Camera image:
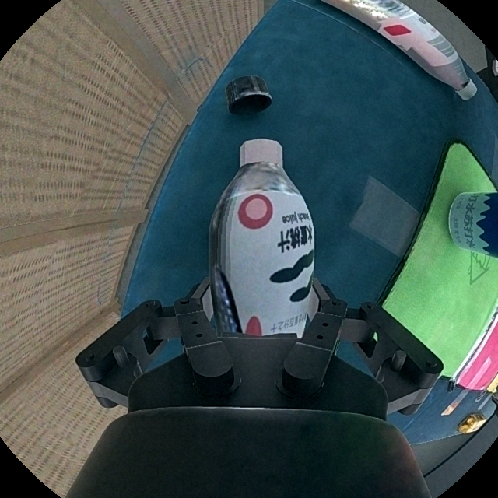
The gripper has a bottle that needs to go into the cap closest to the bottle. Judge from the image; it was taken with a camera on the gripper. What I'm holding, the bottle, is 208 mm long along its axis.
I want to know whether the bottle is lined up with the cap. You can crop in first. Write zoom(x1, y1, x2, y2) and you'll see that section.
zoom(140, 30, 430, 320)
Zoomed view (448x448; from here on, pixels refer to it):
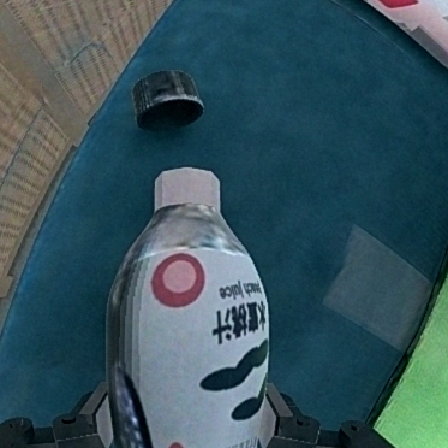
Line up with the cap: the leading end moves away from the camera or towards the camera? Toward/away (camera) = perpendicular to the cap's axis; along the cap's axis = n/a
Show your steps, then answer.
Leading end at [187, 180], cap at [170, 116]
Gap along the axis ≈ 37.4 mm
Pushed straight in, it lands at [168, 109]
Its miss has a component of 7.3 px towards the camera
Scale that way ≈ 0.95 px/mm
Offset = 7.3 / 0.95 = 7.7 mm
Answer: away
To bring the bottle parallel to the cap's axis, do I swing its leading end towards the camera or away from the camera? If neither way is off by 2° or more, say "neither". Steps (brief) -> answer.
If it were straight, the bottle would be seen about 73° from end-on
It's seen about 67° from end-on
Its back end leans 73 - 67 = 6° towards the camera, so its leading end points away from the camera
Answer: towards
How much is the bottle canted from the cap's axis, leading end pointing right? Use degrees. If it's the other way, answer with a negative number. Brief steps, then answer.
Leading end at [187, 180]
50 mm back along its center line: [187, 293]
If it were straight, that would be at [211, 290]
The difference has a component of 23.5 px left
At about 2.35 px/mm, that's 23.5 / 2.35 = 10.0 mm
Its back end leans asin(10.0 / 50) = 12° that way, so its leading end points right
Answer: 12
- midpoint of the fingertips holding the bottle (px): [186, 403]
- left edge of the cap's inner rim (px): [140, 123]
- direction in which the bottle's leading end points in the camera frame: [0.00, -1.00, -0.08]
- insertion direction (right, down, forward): [-0.21, -0.96, -0.16]
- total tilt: 13°
